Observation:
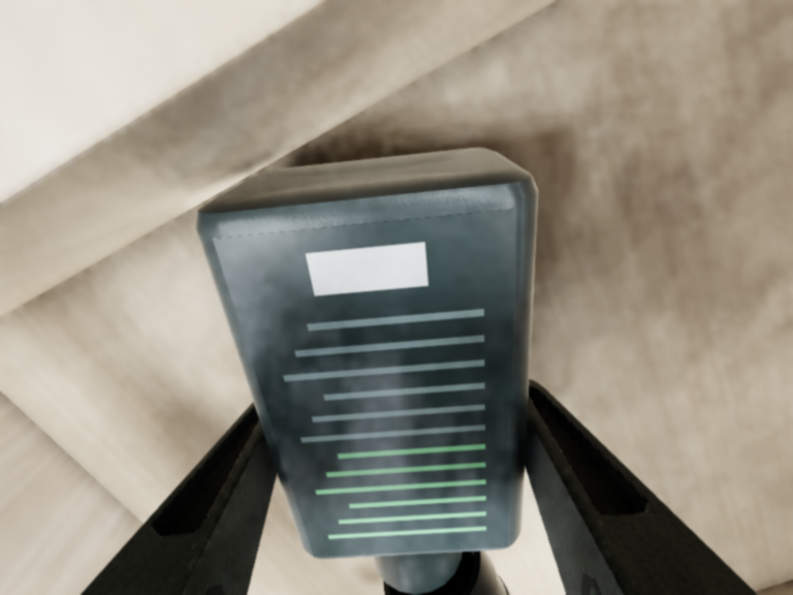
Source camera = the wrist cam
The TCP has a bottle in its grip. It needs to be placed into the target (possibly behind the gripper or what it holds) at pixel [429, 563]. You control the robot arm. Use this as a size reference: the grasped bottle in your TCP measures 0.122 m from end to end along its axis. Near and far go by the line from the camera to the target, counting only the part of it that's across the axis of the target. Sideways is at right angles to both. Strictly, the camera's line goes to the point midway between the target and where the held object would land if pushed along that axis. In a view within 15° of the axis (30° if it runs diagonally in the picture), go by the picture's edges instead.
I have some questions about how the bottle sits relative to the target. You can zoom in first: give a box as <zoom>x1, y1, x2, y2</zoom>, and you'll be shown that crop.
<zoom>150, 185, 560, 595</zoom>
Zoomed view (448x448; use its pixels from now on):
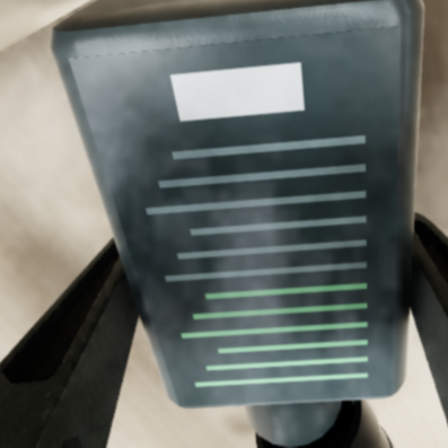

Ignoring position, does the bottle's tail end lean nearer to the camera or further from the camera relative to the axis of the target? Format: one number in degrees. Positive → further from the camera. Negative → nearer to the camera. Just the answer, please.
-14

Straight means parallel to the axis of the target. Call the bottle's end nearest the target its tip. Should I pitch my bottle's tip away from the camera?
No.

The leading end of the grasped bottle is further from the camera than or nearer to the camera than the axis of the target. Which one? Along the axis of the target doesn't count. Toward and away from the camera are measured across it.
Further

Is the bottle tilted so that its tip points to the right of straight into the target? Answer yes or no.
no

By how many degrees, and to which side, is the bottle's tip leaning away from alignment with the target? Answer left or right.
17 degrees, left
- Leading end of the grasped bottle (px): (291,392)
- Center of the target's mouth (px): (306,413)
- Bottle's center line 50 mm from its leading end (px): (275,271)
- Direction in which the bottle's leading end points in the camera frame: [0.10, 0.89, 0.45]
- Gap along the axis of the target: 0.0086 m
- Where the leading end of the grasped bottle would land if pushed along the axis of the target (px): (303,408)
